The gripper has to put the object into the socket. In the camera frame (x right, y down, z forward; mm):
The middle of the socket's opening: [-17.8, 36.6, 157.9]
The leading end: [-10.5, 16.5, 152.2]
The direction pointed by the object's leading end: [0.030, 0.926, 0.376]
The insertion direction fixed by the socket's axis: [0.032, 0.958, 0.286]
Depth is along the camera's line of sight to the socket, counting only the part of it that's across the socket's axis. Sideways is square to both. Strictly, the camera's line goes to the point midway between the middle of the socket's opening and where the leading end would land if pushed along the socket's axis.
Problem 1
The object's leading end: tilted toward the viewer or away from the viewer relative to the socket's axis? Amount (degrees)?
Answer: 5° away
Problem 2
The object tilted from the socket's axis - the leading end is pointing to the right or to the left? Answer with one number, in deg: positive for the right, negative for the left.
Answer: +1
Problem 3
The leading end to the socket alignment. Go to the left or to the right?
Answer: Left
